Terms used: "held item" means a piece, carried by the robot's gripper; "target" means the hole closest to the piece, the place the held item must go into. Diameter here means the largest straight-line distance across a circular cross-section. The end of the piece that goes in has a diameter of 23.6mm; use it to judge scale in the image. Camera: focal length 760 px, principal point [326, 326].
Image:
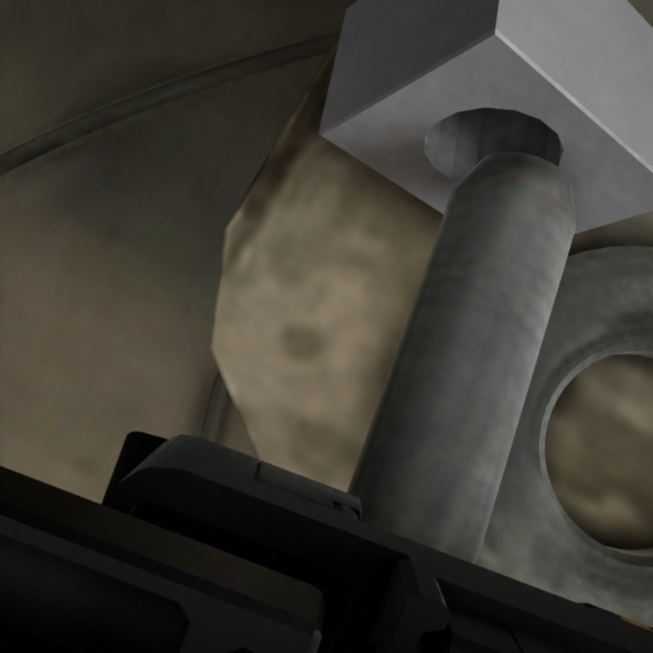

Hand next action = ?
Tilt the piece's rear end 10° right and 3° towards the camera, pivoting on its leading end. Move the piece 6.4 mm left and 1.4 mm towards the camera. Then slide it straight in.
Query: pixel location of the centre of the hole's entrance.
[492, 151]
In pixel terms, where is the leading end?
[523, 178]
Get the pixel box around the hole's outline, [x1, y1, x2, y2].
[424, 108, 561, 188]
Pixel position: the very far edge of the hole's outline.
[488, 188]
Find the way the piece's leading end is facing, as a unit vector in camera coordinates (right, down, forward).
[0.34, -0.90, 0.26]
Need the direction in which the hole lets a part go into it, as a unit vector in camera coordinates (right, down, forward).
[0.18, -0.92, 0.35]
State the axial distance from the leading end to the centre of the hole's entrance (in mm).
4.7 mm
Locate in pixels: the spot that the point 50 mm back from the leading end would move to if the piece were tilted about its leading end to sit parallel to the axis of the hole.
[495, 431]
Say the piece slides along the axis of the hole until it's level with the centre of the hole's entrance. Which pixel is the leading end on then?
[525, 158]
